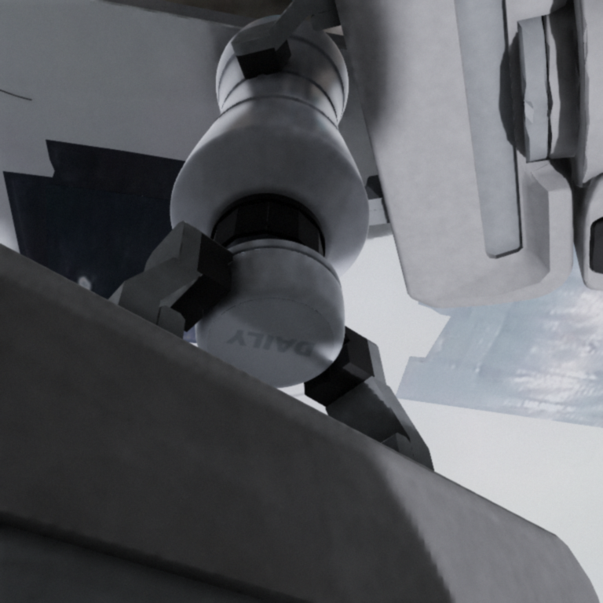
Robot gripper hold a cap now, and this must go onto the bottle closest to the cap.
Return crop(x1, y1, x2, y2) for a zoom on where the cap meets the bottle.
crop(210, 190, 430, 410)
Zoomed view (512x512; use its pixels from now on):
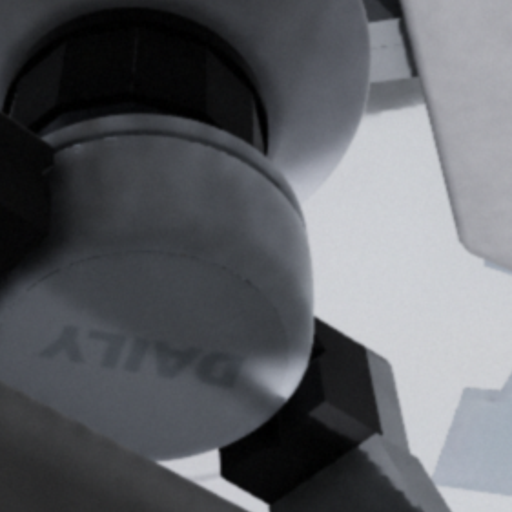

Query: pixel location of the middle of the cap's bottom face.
(140, 247)

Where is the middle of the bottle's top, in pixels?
(128, 209)

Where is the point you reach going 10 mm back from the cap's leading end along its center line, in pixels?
(141, 305)

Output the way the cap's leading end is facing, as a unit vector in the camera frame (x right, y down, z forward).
[-0.05, -0.67, 0.74]

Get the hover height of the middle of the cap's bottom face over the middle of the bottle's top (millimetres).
7.1

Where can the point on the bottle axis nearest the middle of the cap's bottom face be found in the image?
(125, 246)

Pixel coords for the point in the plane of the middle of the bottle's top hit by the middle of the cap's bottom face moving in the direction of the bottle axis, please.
(143, 211)

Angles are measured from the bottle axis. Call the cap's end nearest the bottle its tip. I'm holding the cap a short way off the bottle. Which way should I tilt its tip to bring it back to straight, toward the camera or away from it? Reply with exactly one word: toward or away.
away

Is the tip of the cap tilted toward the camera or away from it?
toward

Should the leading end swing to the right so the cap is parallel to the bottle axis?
yes

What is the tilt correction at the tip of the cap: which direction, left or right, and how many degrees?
Right, 4°
